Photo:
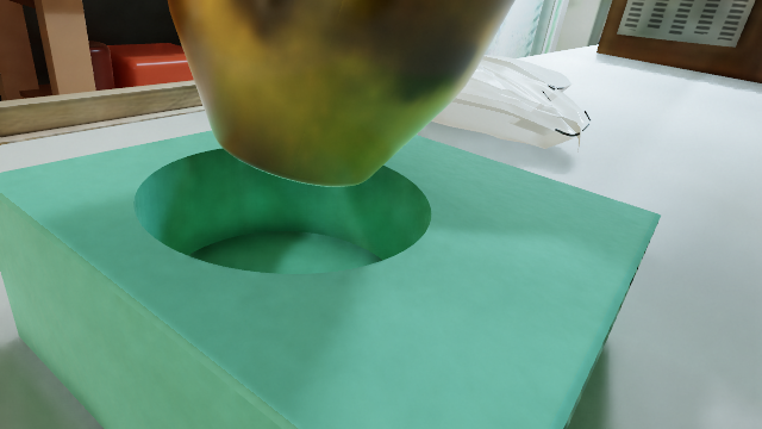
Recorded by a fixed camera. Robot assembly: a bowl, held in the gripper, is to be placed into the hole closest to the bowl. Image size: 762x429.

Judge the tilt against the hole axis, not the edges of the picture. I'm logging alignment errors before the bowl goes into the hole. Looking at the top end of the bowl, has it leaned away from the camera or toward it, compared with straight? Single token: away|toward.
away
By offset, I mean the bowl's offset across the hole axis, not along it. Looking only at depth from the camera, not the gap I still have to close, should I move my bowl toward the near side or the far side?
Toward the near side.
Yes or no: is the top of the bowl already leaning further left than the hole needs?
no
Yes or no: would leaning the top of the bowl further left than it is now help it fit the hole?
yes
